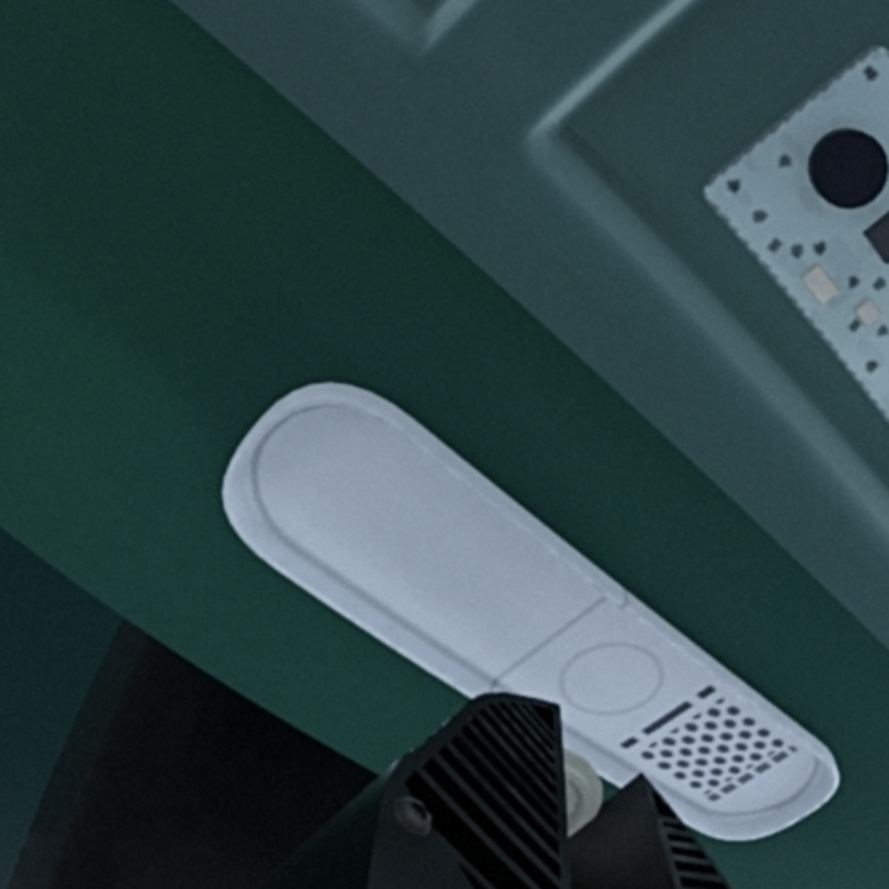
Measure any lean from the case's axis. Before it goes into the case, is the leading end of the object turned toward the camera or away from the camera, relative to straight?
away
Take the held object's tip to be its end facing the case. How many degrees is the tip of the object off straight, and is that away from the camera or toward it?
14°, away from the camera
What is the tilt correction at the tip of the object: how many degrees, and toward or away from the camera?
14° toward the camera
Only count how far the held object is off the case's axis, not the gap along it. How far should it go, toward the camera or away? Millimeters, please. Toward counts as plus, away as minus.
-13.9 mm
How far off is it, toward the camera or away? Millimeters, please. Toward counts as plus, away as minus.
+13.9 mm
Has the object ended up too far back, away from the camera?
No
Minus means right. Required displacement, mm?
-9.2 mm
